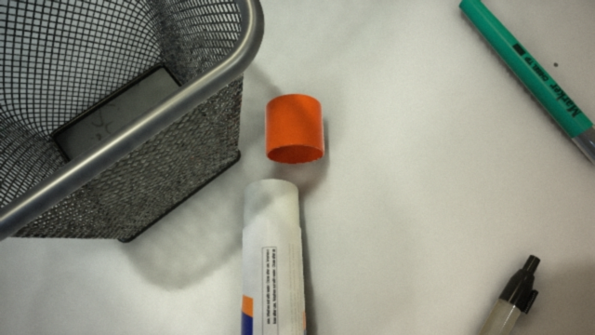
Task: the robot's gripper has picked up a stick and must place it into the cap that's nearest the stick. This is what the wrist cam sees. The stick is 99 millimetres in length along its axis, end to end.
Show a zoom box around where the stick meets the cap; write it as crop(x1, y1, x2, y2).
crop(180, 85, 430, 335)
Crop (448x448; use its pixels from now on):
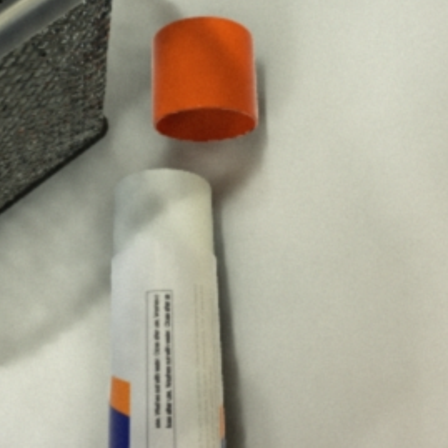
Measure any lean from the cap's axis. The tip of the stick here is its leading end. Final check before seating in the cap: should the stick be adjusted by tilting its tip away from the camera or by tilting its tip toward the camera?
It should be adjusted by tilting its tip 12° toward the camera.
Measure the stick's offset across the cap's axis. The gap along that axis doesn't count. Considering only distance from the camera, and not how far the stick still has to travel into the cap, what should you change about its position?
Move it closer to the camera
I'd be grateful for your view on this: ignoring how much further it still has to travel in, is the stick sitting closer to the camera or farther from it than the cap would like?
farther
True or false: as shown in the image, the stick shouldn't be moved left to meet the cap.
True
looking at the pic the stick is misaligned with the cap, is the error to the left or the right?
to the left
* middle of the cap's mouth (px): [205, 125]
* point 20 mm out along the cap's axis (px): [208, 200]
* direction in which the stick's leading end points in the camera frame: [-0.04, -0.87, 0.49]
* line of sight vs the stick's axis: 64°
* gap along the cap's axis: 16.0 mm
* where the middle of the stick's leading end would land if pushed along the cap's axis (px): [161, 132]
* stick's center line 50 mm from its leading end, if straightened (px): [166, 394]
